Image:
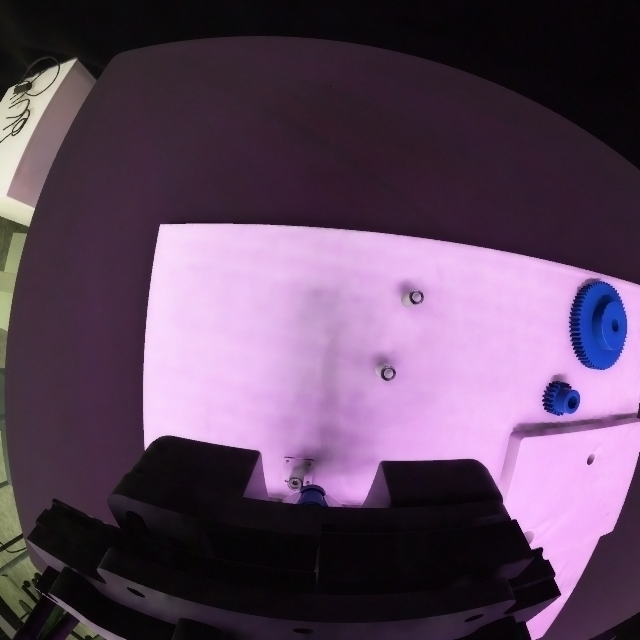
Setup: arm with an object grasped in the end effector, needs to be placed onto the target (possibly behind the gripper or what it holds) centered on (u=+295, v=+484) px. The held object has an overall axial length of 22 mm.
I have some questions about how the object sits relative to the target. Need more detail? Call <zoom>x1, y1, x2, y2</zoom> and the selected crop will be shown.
<zoom>260, 440, 360, 540</zoom>
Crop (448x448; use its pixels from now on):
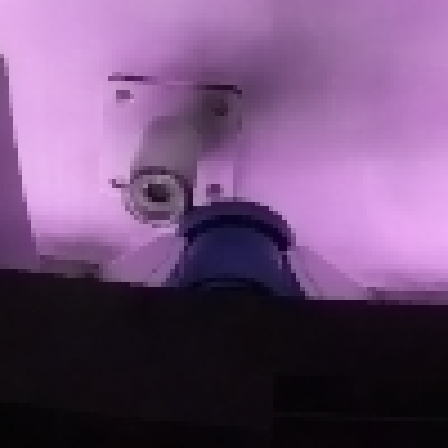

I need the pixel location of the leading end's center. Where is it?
(235, 243)

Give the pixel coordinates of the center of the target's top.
(157, 198)

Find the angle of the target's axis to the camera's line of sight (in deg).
29

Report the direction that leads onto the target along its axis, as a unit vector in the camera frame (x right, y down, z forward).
[0.03, 0.04, 1.00]

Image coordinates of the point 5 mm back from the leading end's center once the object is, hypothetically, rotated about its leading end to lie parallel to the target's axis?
(233, 264)

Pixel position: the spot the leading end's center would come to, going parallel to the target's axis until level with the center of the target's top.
(236, 231)

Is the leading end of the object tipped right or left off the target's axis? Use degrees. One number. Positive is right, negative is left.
-1

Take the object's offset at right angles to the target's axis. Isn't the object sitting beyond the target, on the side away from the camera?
Yes

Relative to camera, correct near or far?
Near
